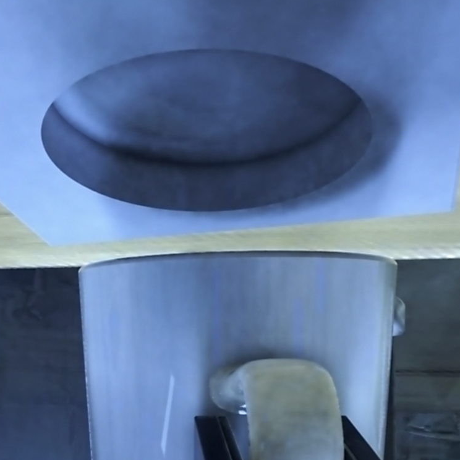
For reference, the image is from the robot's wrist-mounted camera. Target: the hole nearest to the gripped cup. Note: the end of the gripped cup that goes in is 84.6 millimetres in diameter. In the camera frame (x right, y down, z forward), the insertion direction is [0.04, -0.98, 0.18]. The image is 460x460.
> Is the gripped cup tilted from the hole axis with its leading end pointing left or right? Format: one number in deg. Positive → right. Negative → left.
-1
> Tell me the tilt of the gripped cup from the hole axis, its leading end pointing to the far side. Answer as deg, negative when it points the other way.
-14
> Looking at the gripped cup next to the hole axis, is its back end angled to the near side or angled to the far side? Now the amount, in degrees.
14° to the far side
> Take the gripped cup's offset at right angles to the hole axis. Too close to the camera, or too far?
Too far.
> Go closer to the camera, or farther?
Closer.
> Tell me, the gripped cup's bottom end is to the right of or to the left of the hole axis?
Right
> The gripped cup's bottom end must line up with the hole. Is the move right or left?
Left
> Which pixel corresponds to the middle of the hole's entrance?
(202, 146)
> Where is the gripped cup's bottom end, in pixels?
(233, 265)
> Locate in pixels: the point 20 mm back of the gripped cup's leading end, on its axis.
(233, 339)
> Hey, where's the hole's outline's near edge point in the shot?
(200, 48)
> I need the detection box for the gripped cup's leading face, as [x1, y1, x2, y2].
[78, 248, 396, 277]
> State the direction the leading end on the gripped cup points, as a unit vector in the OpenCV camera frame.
[-0.01, -1.00, -0.07]
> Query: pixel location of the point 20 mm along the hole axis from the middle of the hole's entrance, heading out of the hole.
(201, 218)
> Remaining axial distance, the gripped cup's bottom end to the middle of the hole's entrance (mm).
28.1 mm
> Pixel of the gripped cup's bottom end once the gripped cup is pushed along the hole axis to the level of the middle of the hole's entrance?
(235, 168)
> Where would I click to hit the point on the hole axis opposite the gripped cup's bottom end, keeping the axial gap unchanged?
(200, 248)
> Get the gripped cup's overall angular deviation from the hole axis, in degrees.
14
